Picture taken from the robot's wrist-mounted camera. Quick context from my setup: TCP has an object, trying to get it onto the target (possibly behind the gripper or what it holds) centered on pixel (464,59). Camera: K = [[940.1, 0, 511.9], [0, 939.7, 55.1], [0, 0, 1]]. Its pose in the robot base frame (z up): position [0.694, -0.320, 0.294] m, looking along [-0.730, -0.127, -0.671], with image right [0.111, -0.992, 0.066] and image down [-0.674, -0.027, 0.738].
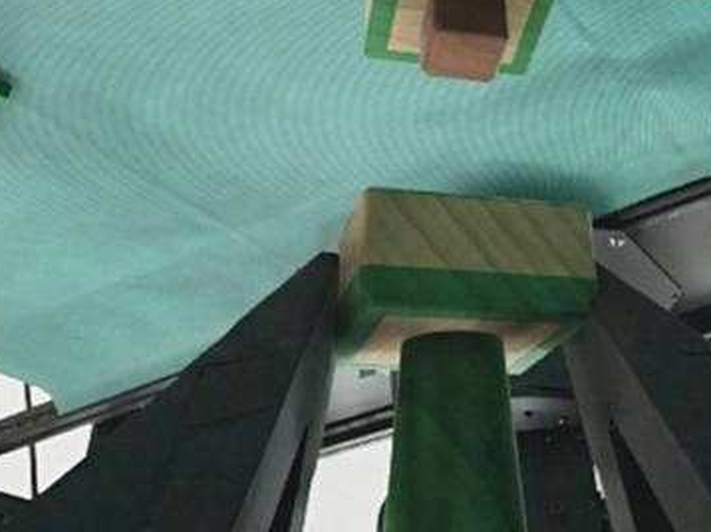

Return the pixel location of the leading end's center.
[451, 234]
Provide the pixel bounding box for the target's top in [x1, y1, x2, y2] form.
[421, 29, 510, 87]
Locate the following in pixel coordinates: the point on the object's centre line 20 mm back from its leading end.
[452, 376]
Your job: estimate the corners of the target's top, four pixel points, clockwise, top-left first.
[434, 29], [510, 38], [492, 87], [421, 79]
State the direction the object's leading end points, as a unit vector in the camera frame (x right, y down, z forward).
[-0.05, -0.85, 0.52]
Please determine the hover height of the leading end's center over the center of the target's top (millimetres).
34.2
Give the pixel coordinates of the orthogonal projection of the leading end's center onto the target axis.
[472, 233]
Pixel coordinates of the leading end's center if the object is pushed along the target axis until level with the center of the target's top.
[446, 60]
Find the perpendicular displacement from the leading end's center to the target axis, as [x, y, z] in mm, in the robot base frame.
[0.3, -3.1, 0.0]
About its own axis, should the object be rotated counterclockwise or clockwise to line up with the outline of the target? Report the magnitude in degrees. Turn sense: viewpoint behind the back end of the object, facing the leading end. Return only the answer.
4° counterclockwise
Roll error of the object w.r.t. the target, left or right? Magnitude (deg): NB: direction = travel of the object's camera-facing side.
4° right
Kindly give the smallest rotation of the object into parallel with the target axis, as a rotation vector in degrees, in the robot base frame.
[0, 11, 0]
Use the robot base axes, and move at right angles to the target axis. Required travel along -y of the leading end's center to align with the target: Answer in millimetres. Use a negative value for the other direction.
3.1
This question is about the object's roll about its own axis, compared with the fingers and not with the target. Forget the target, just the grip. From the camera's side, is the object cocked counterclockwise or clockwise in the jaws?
clockwise
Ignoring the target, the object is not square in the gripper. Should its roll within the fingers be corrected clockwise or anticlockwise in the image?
Anticlockwise
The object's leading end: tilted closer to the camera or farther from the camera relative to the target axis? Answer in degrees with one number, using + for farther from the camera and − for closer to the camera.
-11
